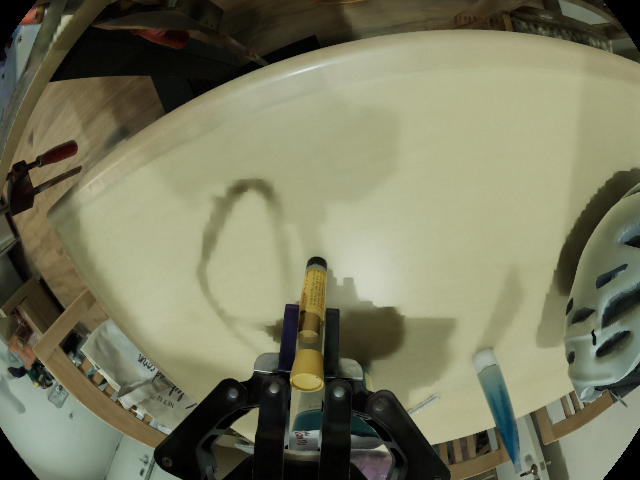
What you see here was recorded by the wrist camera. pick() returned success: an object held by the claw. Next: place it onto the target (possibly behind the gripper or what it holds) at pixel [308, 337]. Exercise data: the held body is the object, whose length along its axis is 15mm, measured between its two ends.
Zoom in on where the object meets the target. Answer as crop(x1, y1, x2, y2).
crop(260, 300, 360, 400)
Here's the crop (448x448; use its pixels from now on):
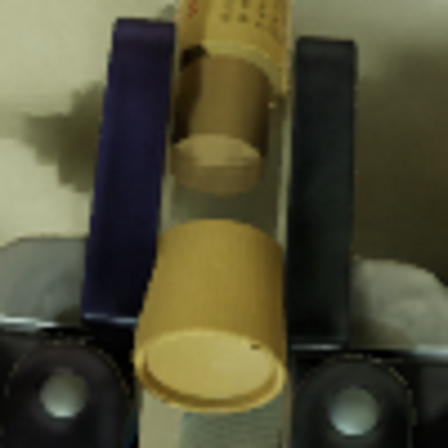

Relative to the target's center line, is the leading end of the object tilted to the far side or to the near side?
Far side

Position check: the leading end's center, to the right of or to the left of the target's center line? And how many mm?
1.6 mm right

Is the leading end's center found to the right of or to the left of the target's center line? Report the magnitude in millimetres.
1.6 mm right

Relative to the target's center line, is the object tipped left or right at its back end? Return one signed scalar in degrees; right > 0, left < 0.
1.2

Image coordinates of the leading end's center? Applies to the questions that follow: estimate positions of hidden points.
[218, 263]

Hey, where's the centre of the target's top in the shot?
[215, 165]

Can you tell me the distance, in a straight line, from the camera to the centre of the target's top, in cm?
13.6 cm

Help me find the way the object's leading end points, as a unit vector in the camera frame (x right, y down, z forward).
[0.03, -0.40, 0.92]

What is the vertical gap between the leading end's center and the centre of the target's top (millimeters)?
13.4

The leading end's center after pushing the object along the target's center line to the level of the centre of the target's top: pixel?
[229, 168]
